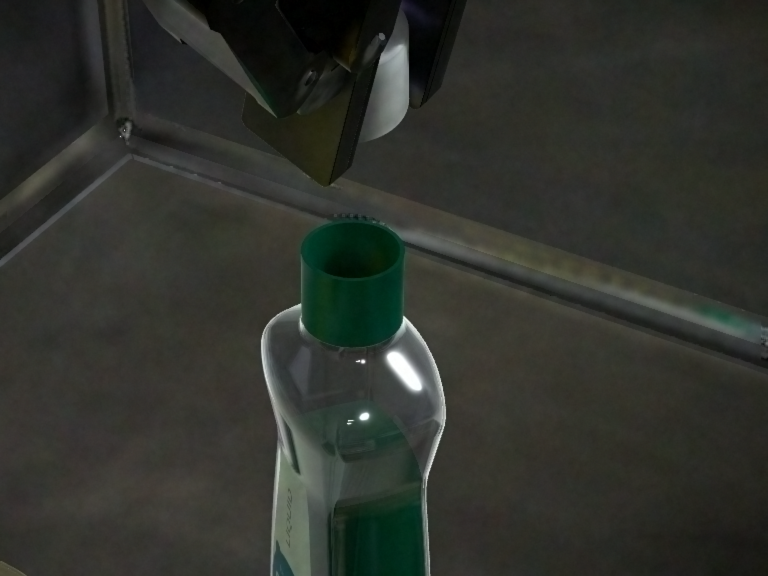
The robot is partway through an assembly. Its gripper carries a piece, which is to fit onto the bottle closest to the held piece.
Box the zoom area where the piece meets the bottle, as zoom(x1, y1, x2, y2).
zoom(170, 40, 480, 350)
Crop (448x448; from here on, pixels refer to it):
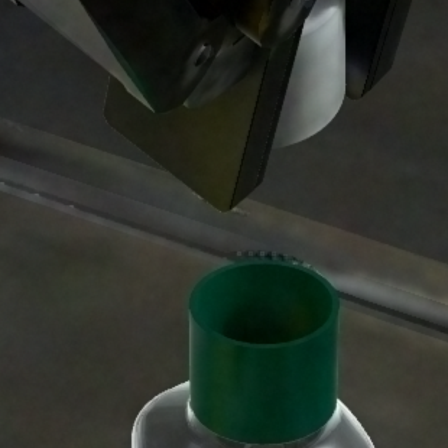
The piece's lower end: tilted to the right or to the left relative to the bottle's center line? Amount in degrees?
Right, 1°
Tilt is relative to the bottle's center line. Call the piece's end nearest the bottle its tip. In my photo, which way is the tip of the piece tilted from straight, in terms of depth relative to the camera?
Away from the camera
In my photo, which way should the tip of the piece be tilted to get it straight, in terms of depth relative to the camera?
Toward the camera
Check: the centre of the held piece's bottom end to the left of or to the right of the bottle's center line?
Left
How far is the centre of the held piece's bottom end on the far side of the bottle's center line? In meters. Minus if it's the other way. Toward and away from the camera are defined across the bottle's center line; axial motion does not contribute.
+0.0028
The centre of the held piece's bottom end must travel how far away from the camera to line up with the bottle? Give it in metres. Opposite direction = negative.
-0.0028
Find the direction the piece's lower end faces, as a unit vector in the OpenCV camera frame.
[0.01, 0.65, 0.76]
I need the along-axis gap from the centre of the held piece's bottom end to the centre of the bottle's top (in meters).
0.0321 m
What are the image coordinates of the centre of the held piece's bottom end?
(256, 87)
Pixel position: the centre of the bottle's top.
(264, 303)
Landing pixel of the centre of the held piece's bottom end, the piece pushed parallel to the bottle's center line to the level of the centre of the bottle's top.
(254, 290)
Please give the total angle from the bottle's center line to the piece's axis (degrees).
12°
